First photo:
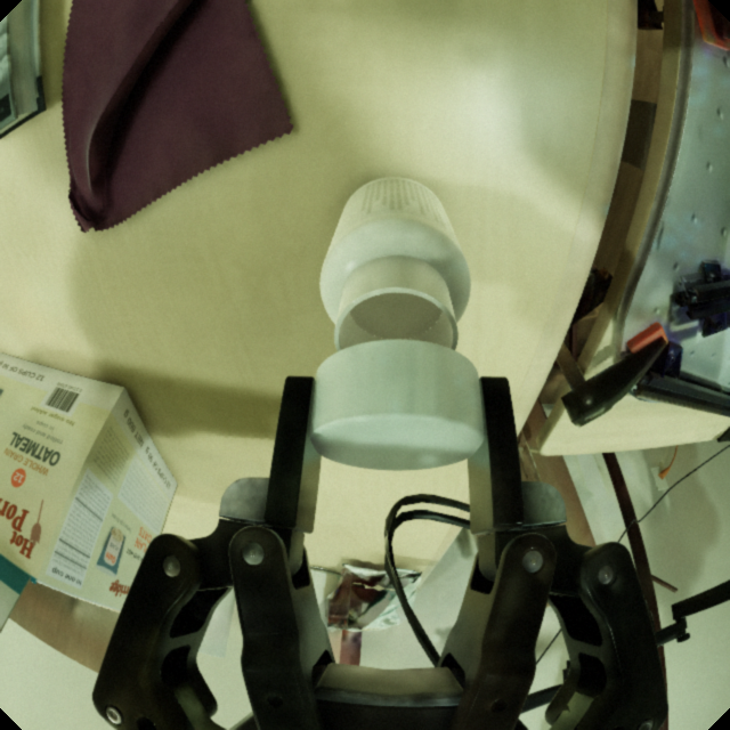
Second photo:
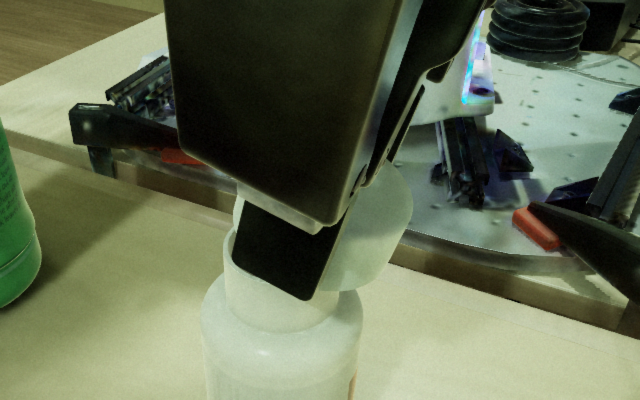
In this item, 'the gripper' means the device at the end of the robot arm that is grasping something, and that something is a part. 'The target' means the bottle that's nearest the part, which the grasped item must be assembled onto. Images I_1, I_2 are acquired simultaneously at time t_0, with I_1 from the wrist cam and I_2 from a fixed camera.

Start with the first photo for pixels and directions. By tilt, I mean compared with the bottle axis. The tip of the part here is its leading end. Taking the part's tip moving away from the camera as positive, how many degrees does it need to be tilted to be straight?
15°

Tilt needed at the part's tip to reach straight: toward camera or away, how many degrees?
Away, 15°

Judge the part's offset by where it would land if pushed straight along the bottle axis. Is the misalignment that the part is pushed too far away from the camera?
Yes

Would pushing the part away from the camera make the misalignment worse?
Yes

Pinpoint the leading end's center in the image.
(397, 385)

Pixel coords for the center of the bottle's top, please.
(396, 341)

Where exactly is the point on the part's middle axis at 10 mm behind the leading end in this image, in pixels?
(396, 419)

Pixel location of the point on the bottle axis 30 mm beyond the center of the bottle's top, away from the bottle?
(396, 433)

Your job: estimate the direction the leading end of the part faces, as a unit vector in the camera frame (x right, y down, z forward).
[0.05, -0.86, 0.52]

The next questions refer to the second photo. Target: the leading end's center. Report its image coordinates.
(313, 228)

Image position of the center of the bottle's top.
(283, 243)

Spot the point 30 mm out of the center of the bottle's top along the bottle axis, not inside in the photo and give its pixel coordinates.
(284, 151)

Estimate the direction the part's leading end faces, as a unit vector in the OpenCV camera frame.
[-0.29, 0.74, 0.61]

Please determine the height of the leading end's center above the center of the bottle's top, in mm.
8.1

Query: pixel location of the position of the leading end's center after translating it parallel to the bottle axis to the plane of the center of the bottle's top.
(312, 251)

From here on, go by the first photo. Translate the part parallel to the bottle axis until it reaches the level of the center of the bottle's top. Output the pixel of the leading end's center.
(396, 365)

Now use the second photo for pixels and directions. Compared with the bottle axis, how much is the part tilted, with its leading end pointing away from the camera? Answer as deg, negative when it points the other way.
6
